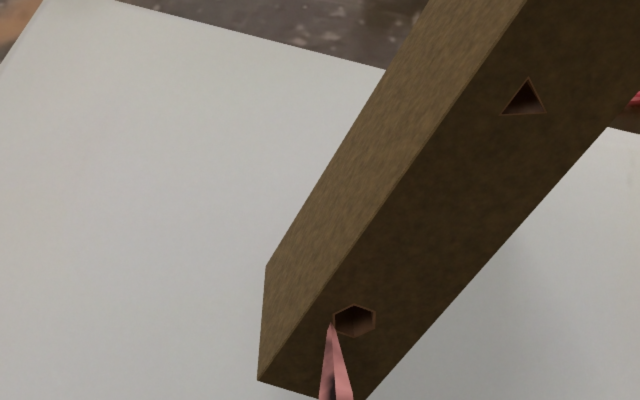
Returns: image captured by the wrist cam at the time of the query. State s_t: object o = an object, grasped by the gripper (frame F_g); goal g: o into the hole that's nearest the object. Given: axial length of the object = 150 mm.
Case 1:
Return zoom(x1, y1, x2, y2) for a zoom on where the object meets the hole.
zoom(270, 230, 440, 400)
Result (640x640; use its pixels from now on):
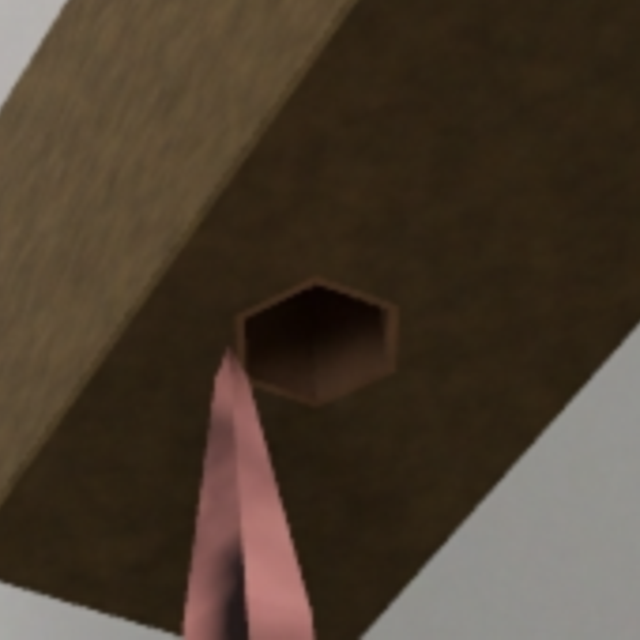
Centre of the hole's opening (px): (316, 343)
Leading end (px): (229, 344)
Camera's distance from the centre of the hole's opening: 14.0 cm
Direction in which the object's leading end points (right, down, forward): [-0.04, -0.58, 0.82]
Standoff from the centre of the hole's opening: 1.8 mm
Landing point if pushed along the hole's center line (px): (228, 320)
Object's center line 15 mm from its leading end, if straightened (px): (237, 566)
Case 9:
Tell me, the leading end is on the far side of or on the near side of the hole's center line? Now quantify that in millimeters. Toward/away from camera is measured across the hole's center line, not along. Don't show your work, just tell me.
Near side, 2.3 mm
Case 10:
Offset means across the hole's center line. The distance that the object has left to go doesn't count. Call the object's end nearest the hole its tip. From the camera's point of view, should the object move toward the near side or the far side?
Toward the far side.
